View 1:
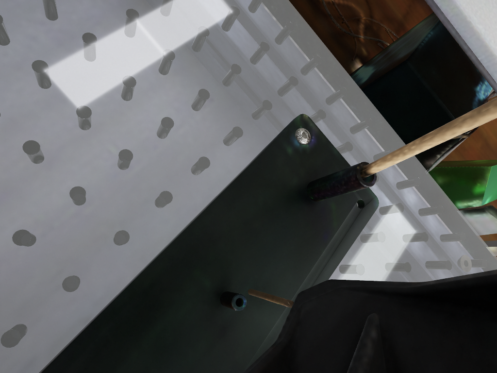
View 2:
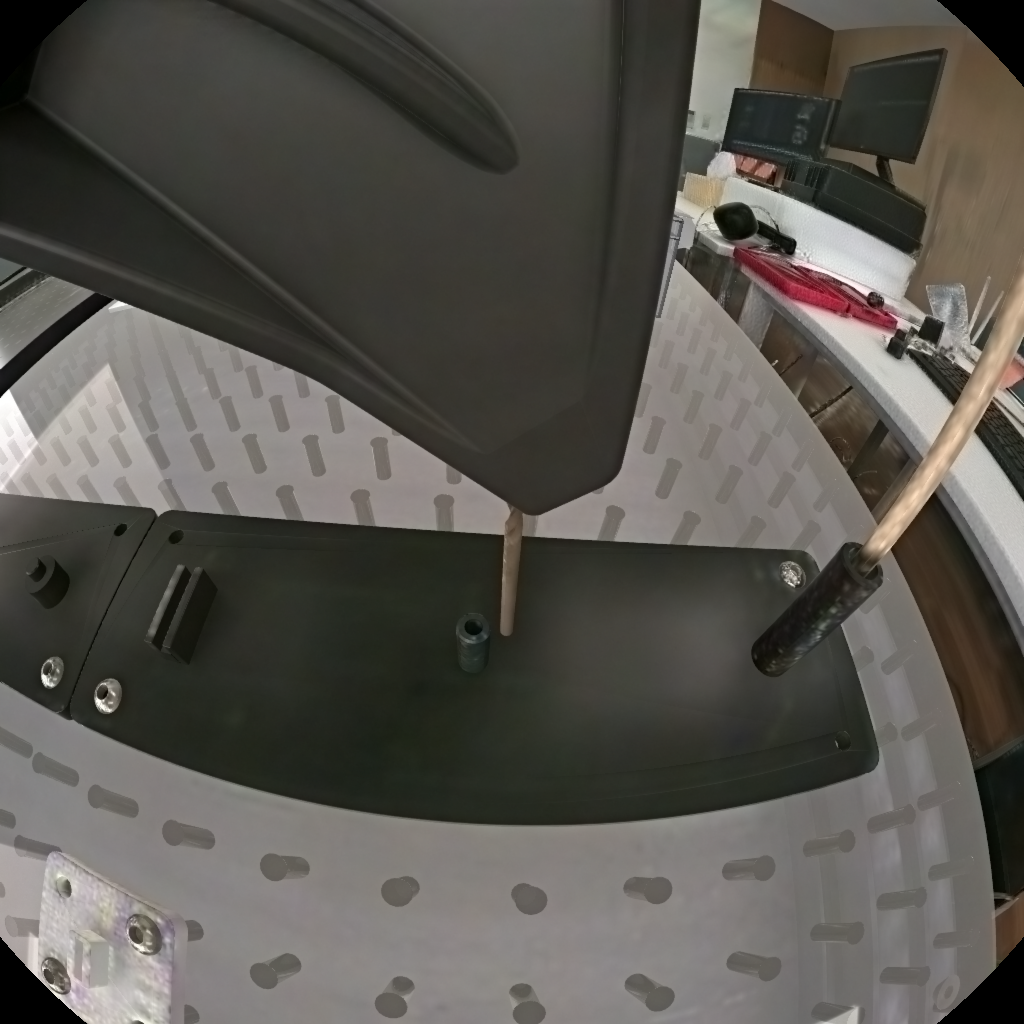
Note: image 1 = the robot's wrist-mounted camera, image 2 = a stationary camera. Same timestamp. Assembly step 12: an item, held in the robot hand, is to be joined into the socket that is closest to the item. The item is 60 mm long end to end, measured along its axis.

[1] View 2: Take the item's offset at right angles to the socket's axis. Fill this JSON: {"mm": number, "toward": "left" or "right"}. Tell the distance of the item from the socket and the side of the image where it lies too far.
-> {"mm": 6.0, "toward": "right"}

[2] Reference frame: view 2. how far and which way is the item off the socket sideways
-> 6.0 mm right

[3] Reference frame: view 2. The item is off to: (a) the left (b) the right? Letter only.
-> b

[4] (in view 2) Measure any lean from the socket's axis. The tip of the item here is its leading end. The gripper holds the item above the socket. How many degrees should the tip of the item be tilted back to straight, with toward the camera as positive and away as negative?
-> +2.1°

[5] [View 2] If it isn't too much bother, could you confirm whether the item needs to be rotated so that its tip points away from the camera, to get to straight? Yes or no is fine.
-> No

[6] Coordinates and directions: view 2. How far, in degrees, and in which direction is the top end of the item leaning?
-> 2.0° to the left

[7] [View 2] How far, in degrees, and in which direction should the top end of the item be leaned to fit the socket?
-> 2.0° to the right

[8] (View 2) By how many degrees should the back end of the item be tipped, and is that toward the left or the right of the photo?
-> 2.0°, toward the right.
